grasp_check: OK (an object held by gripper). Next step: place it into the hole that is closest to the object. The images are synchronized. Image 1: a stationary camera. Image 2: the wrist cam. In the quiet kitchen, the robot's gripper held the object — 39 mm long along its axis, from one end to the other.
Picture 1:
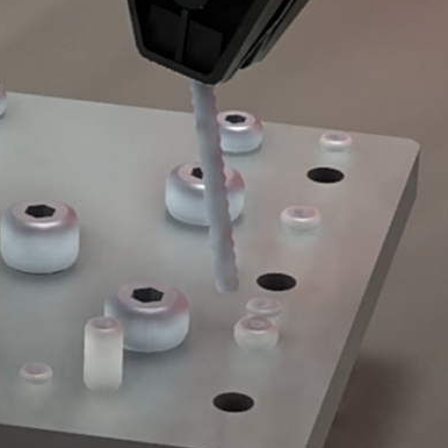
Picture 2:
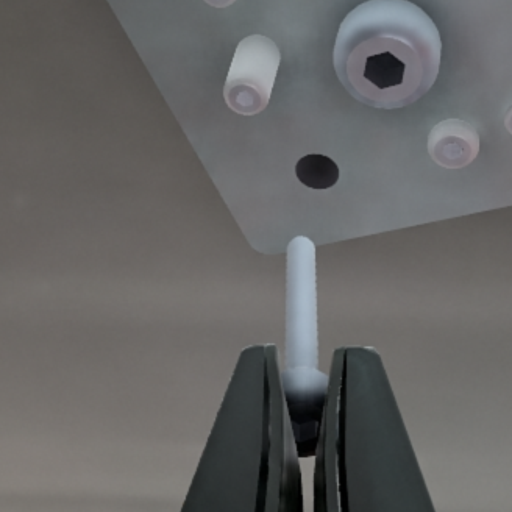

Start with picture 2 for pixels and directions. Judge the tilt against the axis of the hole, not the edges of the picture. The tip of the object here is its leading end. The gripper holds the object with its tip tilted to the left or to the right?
The tip is tilted to the left.

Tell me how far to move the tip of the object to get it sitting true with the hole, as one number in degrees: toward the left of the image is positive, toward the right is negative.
-5°

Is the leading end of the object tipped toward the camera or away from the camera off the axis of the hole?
Away

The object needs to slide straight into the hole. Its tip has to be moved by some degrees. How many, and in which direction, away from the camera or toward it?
18 degrees, toward the camera.

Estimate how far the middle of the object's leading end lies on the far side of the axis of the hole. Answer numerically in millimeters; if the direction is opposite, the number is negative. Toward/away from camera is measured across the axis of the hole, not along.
-2.0

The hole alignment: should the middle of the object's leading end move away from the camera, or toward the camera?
Away

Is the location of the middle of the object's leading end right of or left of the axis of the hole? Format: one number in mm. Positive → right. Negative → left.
0.0
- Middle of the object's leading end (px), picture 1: (228, 290)
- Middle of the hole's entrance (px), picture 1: (233, 402)
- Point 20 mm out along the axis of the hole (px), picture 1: (239, 277)
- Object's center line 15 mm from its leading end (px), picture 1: (215, 186)
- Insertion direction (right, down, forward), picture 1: [-0.05, 0.91, 0.42]
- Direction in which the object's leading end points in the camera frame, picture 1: [0.12, 0.98, 0.14]
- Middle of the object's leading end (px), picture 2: (300, 246)
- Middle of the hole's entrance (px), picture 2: (317, 171)
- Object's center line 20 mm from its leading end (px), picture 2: (301, 326)
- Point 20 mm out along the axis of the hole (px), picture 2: (294, 273)
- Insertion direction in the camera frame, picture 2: [0.11, -0.73, 0.68]
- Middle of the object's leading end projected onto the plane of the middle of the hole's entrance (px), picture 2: (319, 160)
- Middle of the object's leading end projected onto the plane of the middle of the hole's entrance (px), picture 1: (223, 397)

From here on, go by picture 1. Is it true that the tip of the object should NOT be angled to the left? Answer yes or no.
no

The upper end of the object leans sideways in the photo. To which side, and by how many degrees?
Left, 10°
